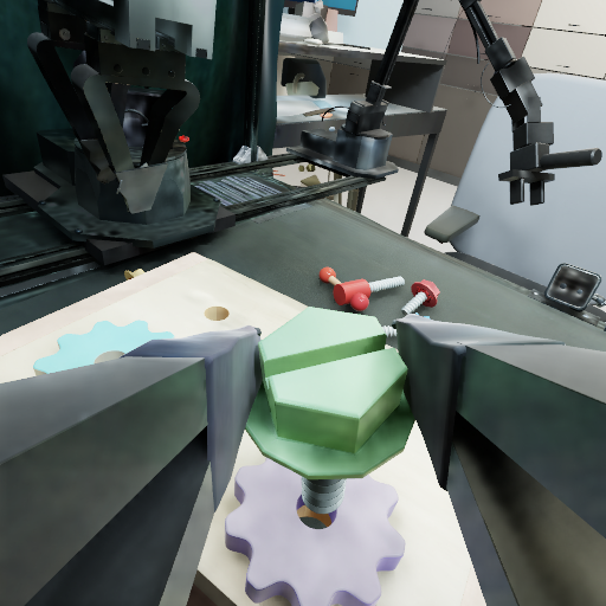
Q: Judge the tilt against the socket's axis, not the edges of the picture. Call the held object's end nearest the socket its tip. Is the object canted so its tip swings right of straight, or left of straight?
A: Right

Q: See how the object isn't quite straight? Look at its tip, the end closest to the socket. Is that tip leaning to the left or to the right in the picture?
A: Right

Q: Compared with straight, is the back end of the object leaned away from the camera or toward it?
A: Toward the camera

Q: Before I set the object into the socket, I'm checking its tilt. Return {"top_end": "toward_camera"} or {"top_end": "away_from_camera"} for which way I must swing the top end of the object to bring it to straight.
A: {"top_end": "away_from_camera"}

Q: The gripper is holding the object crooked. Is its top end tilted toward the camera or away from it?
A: toward

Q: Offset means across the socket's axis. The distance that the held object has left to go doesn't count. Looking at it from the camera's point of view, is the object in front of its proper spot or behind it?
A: front

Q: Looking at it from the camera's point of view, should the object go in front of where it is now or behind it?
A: behind

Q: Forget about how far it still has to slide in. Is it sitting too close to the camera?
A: Yes
